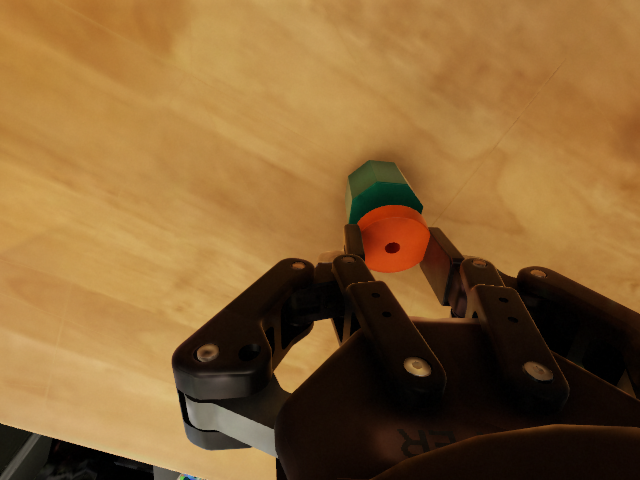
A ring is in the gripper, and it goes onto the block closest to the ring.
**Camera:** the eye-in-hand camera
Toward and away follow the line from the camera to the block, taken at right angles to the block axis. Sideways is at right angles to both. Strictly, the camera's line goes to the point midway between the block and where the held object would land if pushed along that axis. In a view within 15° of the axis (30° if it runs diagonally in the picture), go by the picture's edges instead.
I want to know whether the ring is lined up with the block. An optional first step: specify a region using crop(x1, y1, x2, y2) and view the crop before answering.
crop(300, 170, 440, 310)
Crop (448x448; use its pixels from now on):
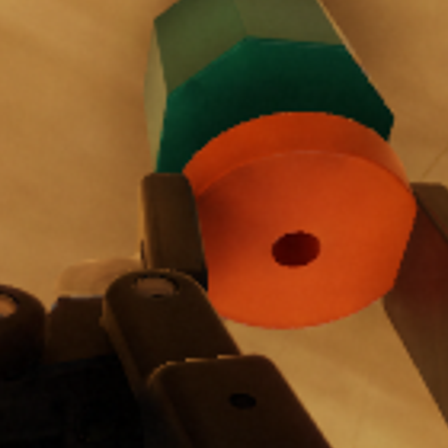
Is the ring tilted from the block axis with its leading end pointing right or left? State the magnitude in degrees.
right, 5°
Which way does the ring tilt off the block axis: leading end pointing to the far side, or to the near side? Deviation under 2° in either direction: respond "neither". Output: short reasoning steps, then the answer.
If it were straight, the ring would be seen about 31° from end-on
It's seen about 41° from end-on
Its back end leans 41 - 31 = 10° to the far side, so its leading end points to the near side
Final answer: near side
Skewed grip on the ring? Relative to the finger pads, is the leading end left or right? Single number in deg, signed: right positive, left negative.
0
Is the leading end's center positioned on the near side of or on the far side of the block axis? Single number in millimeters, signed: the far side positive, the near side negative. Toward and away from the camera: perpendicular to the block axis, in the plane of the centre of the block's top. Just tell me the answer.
4.7
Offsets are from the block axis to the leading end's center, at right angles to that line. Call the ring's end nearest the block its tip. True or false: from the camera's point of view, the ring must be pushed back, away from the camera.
False
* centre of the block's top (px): (272, 149)
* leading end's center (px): (287, 205)
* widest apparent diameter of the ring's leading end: 240 px
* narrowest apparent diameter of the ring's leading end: 176 px
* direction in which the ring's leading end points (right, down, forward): [0.02, -0.66, 0.75]
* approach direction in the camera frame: [0.01, -0.50, 0.87]
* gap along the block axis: 10.4 mm
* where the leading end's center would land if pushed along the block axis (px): (276, 174)
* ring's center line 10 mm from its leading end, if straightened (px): (298, 237)
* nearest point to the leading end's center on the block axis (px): (282, 179)
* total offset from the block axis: 4.7 mm
